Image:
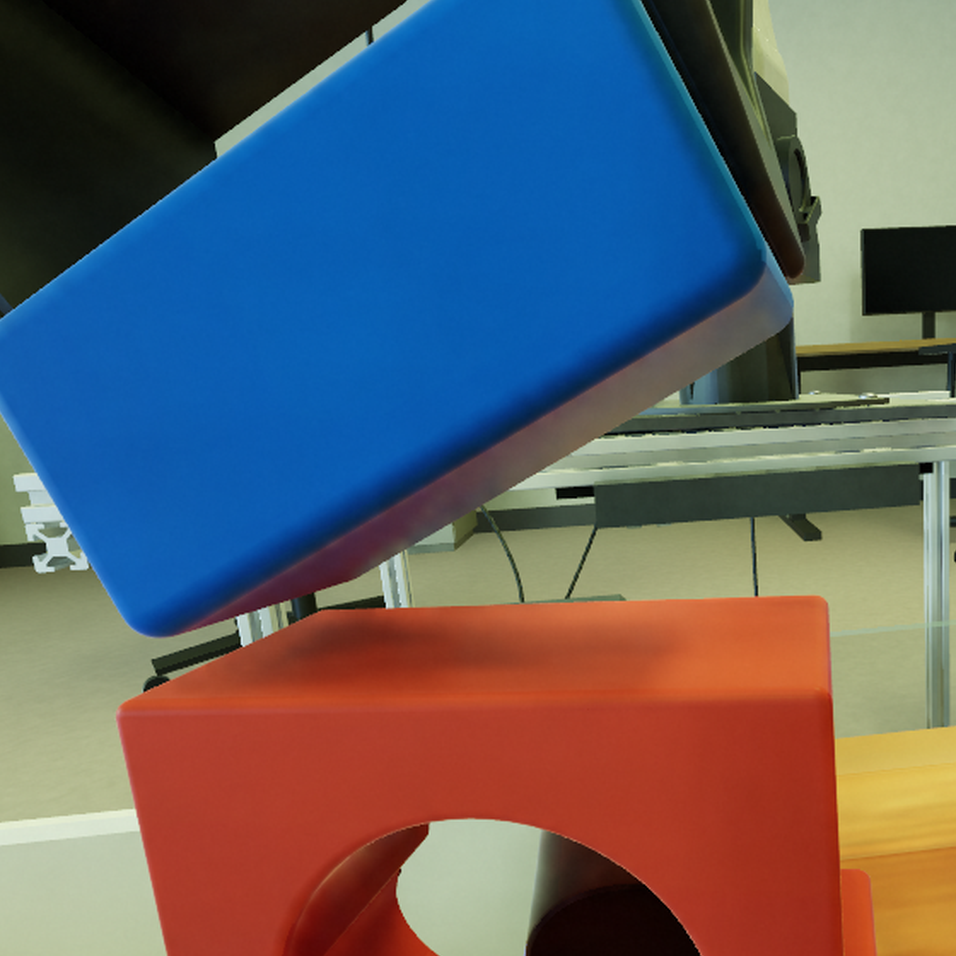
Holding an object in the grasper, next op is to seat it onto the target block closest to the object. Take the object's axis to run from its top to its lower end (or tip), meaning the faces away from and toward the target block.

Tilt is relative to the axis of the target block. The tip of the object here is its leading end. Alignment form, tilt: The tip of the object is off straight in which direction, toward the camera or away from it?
The tip is off straight by 14° toward the camera.
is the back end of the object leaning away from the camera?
yes
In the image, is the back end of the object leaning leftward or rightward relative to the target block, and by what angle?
Leftward, 22°
